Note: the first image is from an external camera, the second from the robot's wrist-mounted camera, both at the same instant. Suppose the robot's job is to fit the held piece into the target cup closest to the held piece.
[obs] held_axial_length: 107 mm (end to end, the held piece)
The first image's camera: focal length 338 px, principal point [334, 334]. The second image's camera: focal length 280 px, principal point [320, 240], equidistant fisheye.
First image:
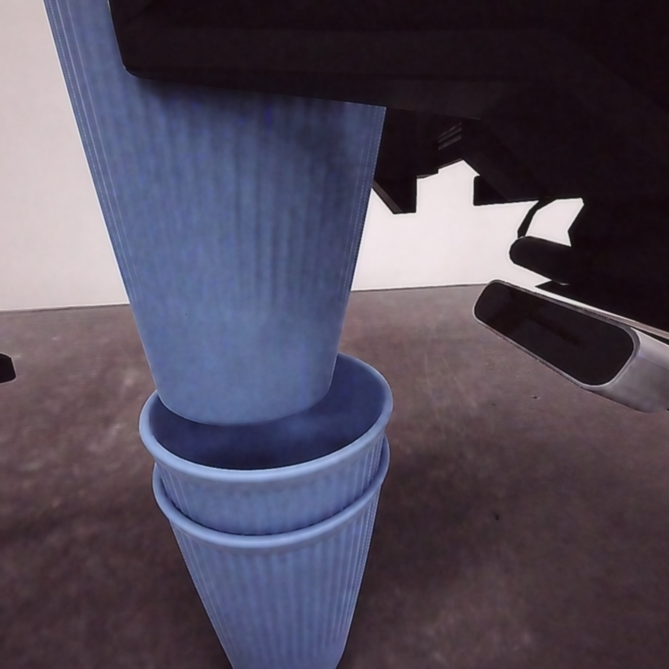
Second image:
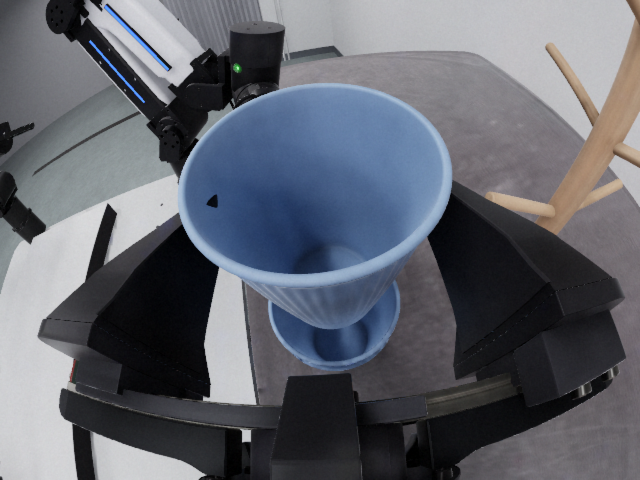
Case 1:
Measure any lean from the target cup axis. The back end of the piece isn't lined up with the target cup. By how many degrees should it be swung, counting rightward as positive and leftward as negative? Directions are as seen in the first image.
-3°
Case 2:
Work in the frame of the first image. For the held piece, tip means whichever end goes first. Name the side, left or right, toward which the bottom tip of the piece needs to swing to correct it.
right
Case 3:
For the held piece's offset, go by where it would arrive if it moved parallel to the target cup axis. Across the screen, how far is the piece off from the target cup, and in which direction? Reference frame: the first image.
7.6 mm to the left
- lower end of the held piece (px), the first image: [249, 380]
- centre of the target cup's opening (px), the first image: [273, 389]
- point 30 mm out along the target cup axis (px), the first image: [267, 306]
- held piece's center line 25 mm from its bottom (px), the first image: [247, 309]
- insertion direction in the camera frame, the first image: [0.00, 0.94, 0.35]
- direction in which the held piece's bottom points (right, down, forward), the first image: [-0.06, 0.94, 0.33]
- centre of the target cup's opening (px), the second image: [333, 299]
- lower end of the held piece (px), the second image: [331, 285]
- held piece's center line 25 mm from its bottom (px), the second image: [328, 268]
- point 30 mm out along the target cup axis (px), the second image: [329, 278]
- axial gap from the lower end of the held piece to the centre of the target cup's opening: 4.2 mm
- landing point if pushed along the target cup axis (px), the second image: [332, 287]
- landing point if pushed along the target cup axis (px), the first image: [250, 390]
